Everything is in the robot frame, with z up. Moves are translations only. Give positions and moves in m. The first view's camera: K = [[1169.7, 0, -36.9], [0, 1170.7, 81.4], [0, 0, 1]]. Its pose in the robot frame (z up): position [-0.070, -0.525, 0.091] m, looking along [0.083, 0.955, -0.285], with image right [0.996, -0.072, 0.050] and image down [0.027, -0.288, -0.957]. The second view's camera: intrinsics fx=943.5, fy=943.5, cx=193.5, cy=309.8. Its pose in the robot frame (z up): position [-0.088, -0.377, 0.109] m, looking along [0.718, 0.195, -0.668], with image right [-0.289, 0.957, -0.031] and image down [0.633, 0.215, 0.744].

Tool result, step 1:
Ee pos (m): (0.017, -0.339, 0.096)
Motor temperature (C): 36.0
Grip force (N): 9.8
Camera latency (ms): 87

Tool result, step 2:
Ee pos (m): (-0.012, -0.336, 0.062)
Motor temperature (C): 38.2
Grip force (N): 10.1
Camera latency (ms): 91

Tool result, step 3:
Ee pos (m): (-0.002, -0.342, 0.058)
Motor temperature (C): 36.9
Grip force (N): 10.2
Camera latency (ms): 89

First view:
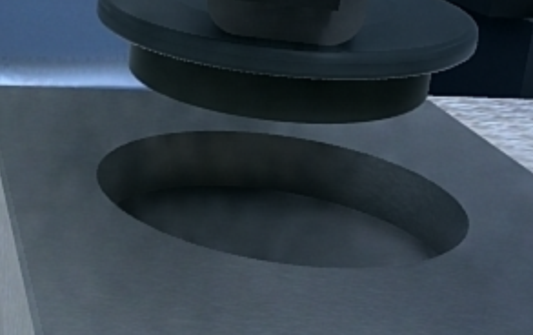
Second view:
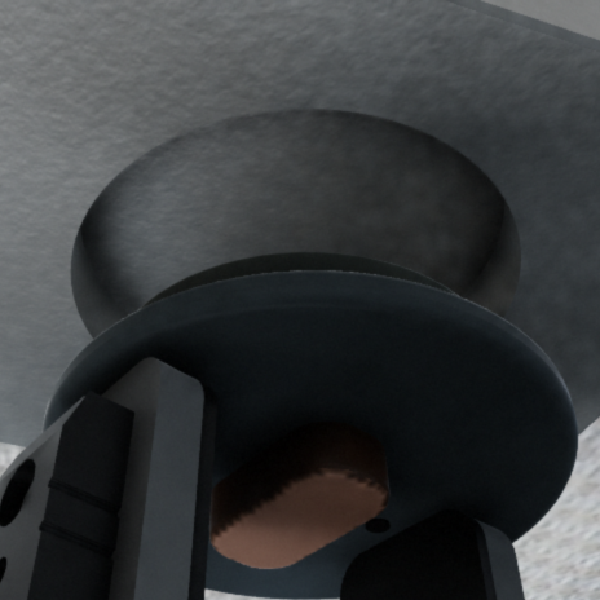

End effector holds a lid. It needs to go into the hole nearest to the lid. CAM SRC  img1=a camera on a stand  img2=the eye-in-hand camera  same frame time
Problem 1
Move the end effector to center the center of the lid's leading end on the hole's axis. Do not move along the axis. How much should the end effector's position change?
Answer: (0.004, 0.001, 0.000)
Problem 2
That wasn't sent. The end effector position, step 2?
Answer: (-0.012, -0.336, 0.062)
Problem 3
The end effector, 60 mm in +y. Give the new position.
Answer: (-0.002, -0.282, 0.058)
